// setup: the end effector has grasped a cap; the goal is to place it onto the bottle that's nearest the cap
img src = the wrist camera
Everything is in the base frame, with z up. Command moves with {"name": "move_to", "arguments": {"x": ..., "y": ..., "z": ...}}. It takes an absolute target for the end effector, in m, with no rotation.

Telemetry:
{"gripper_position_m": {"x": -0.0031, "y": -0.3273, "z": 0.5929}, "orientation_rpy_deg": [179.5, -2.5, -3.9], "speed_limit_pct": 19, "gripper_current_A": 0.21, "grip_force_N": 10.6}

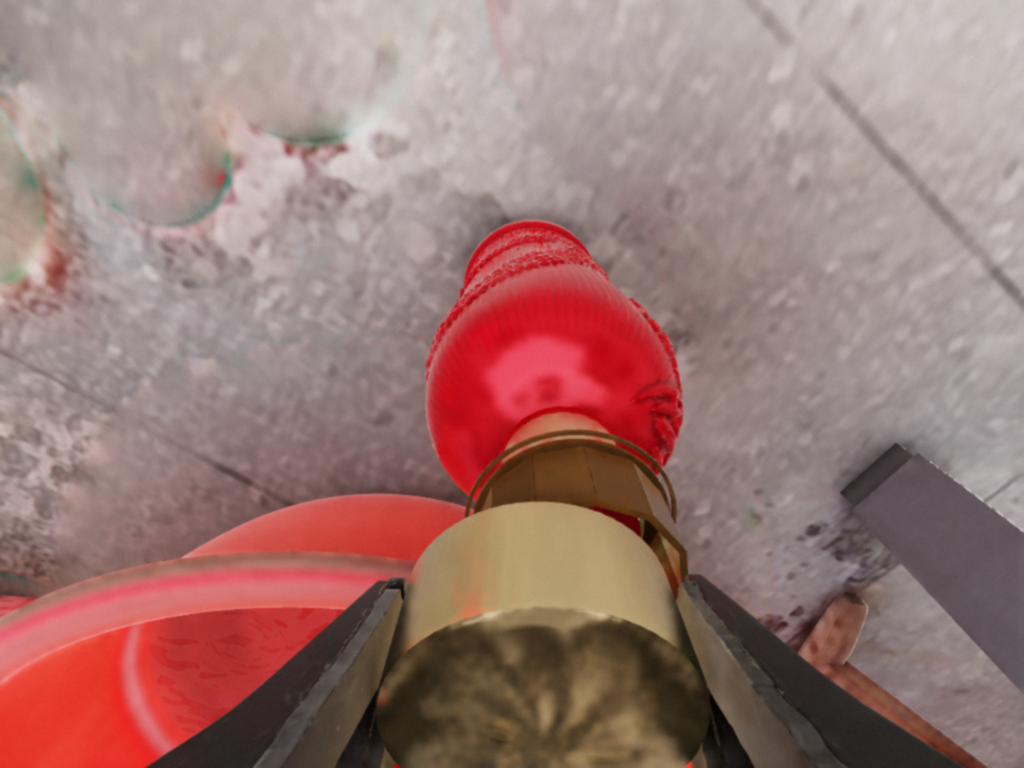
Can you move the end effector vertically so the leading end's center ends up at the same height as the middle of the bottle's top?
{"name": "move_to", "arguments": {"x": -0.0031, "y": -0.3273, "z": 0.5876}}
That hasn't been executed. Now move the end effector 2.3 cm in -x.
{"name": "move_to", "arguments": {"x": -0.0261, "y": -0.3273, "z": 0.5929}}
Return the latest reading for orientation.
[179.5, -2.5, -3.9]
